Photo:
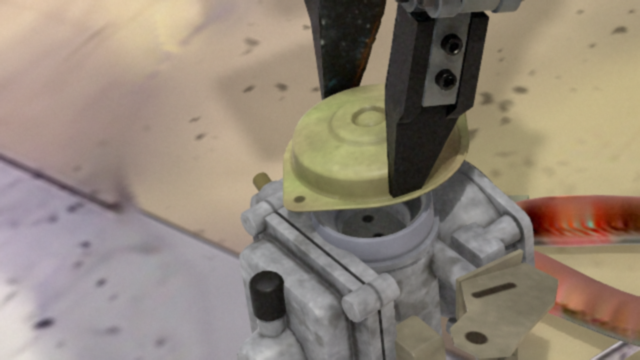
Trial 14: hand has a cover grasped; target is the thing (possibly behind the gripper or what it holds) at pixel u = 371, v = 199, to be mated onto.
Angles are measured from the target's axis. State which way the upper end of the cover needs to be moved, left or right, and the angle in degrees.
Right, 4 degrees
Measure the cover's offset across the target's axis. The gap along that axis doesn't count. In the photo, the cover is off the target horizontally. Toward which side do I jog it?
The left side
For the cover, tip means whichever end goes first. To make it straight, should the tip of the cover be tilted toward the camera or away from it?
The tip should be tilted 4° away from the camera.
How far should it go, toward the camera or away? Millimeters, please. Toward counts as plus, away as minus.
+9 mm
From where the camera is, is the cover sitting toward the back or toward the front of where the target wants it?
back
